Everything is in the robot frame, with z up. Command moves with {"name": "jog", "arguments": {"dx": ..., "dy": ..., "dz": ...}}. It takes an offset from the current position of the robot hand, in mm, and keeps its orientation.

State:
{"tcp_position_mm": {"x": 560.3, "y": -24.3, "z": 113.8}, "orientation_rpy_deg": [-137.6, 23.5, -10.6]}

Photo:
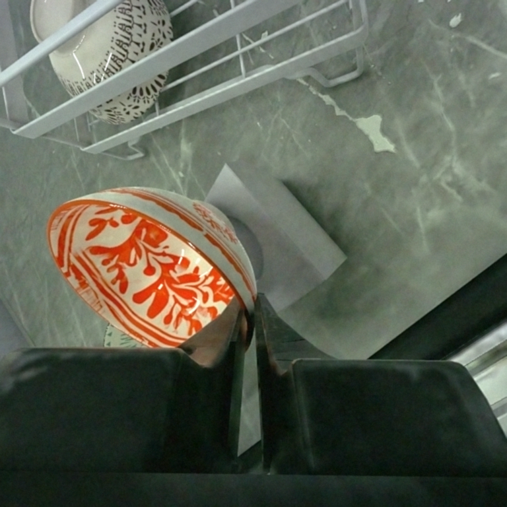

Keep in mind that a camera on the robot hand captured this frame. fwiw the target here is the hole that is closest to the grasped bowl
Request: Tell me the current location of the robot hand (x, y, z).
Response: {"x": 560.3, "y": -24.3, "z": 113.8}
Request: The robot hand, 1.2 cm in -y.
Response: {"name": "jog", "arguments": {"dx": 0.0, "dy": -12.0, "dz": 0.0}}
